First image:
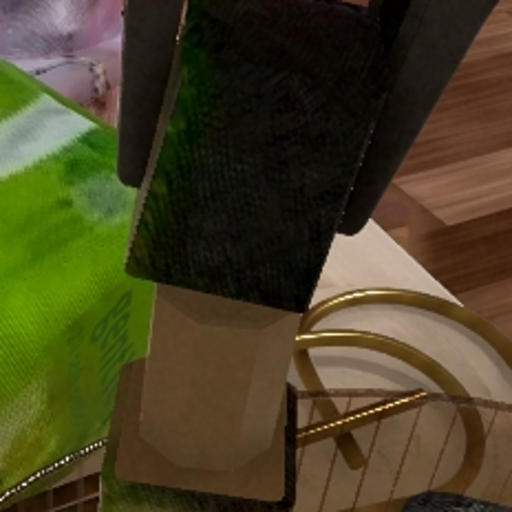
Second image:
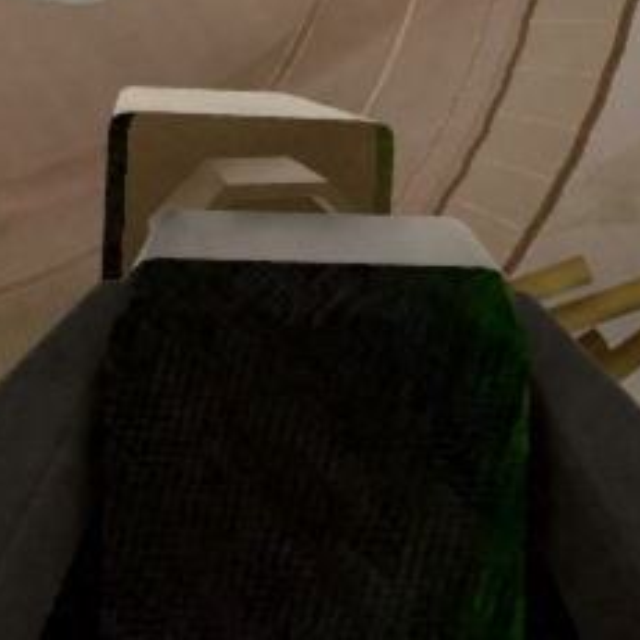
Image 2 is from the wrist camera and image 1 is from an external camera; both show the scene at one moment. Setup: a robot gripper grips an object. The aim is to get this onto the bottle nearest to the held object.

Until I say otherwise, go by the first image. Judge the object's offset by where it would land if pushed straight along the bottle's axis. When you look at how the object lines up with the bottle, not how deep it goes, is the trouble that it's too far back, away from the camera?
Yes
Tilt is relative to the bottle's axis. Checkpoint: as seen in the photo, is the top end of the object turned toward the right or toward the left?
right
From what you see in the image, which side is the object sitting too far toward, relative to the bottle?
The left
